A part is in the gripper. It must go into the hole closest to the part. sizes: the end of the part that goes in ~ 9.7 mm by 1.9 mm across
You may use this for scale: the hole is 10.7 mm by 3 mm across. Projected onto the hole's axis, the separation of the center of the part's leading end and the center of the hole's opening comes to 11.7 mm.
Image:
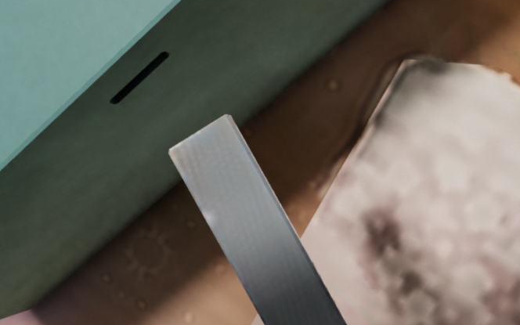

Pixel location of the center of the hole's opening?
(139, 78)
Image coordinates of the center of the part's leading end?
(197, 131)
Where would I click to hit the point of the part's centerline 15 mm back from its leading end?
(254, 232)
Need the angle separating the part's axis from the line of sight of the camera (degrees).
84
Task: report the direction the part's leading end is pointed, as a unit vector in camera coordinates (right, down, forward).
[-0.49, -0.87, 0.00]
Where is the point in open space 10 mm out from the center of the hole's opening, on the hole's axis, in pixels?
(182, 135)
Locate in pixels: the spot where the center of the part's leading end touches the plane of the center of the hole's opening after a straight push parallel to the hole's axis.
(145, 62)
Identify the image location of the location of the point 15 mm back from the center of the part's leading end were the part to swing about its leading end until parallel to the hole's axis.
(267, 222)
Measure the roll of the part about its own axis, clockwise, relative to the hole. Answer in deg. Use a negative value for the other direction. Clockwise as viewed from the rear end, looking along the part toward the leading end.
1
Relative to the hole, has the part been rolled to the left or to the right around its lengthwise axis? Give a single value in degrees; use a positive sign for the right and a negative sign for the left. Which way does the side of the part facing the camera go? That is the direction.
1
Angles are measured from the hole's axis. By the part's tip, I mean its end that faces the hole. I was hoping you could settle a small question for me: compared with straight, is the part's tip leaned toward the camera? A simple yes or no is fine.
Yes
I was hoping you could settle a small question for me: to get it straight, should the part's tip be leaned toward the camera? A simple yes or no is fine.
No
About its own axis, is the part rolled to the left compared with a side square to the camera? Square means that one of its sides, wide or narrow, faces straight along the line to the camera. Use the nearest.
yes
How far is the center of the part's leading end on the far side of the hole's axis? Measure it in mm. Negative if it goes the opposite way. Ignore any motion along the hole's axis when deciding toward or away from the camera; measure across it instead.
-3.4
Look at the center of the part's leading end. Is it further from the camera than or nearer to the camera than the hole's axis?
nearer
